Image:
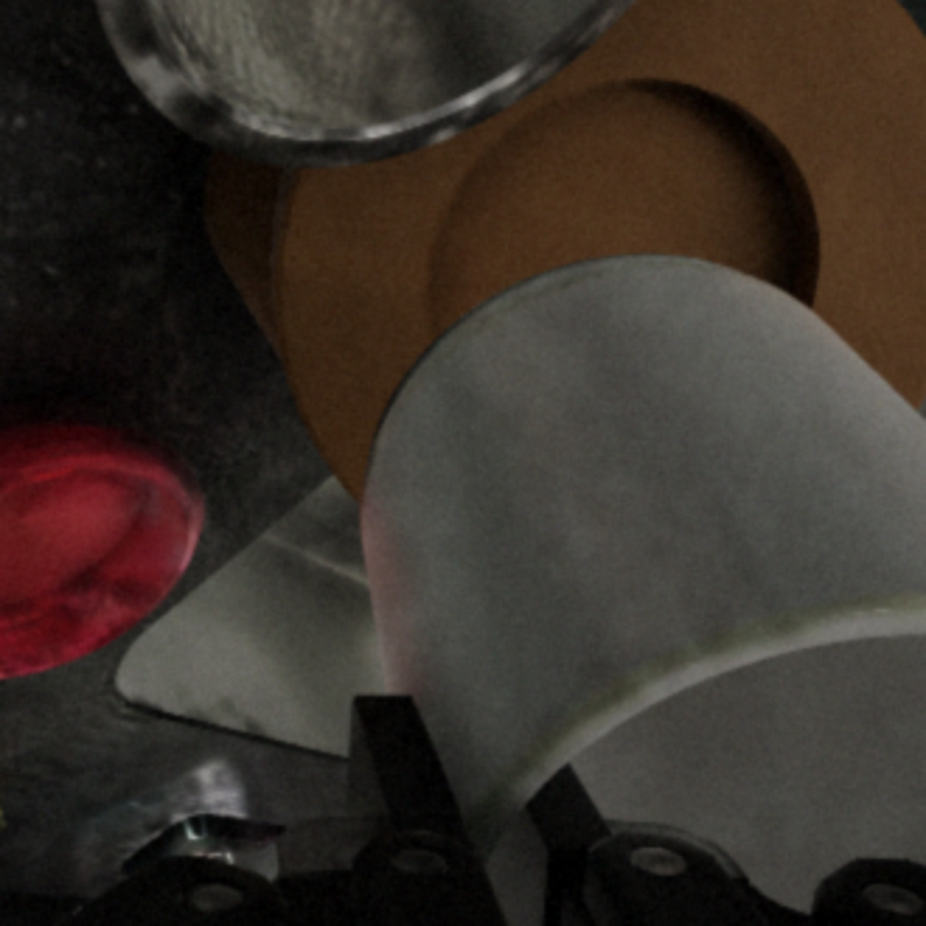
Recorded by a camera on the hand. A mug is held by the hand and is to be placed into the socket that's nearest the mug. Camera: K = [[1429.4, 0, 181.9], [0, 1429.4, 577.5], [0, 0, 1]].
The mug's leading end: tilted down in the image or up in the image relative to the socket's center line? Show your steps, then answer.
Leading end at (597, 469)
50 mm back along its center line: (696, 674)
If it were straight, that would be at (693, 599)
The difference has a component of 79.8 px down in the image
At about 7.32 px/mm, that's 79.8 / 7.32 = 10.9 mm
Its tail end leans asin(10.9 / 50) = 13° that way, so its leading end points up in the image
=> Up
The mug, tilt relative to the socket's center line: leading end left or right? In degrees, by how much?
2° left
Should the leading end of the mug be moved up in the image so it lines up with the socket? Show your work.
Leading end at (597, 469), socket at (620, 283)
Gap along the axis ≈ 82.9 mm
Pushed straight in, it lands at (503, 341)
Its miss has a component of 58.7 px down in the image
Scale that way ≈ 4.83 px/mm
Offset = 58.7 / 4.83 = 12.2 mm
=> Yes
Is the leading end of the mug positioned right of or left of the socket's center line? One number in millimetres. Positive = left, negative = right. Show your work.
Leading end at (597, 469), socket at (620, 283)
Gap along the axis ≈ 82.9 mm
Pushed straight in, it lands at (503, 341)
Its miss has a component of 110.5 px left
Scale that way ≈ 4.87 px/mm
Offset = 110.5 / 4.87 = 22.7 mm
=> 22.7
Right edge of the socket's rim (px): (817, 285)
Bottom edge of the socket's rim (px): (598, 468)
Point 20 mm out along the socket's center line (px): (646, 304)
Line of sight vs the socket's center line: 19°
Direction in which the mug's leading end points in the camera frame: [-0.01, -0.58, 0.81]
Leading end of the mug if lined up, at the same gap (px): (757, 394)
